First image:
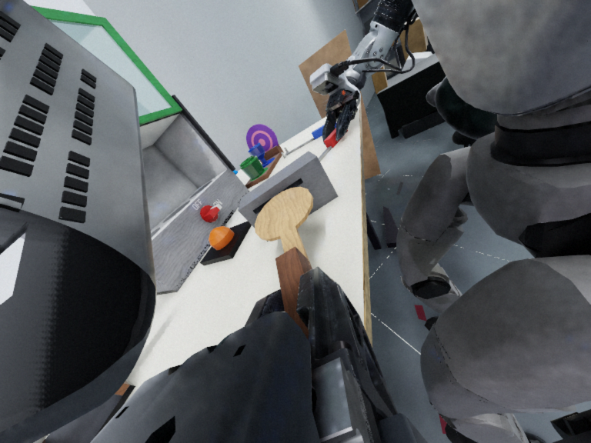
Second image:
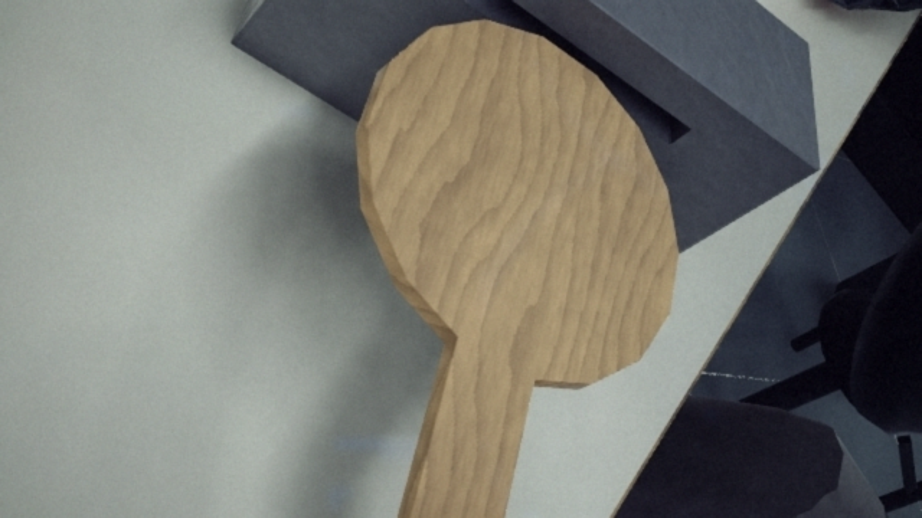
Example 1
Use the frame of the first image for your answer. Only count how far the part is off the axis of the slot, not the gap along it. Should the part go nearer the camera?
No
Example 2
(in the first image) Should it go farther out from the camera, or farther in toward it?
Farther out from the camera, 2 mm.
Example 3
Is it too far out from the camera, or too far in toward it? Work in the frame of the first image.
Too far in toward the camera, 2 mm.
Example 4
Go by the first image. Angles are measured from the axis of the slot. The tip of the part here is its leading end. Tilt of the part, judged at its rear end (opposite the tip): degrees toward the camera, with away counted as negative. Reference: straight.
-7°
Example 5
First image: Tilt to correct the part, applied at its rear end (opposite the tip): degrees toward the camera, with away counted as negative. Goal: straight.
7°
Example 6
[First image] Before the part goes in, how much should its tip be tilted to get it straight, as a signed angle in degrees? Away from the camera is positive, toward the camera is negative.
+7°
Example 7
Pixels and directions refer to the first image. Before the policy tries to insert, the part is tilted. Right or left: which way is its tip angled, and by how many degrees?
Left, 2 degrees
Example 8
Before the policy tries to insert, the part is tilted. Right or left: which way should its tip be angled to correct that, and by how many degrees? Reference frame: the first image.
Right, 2 degrees
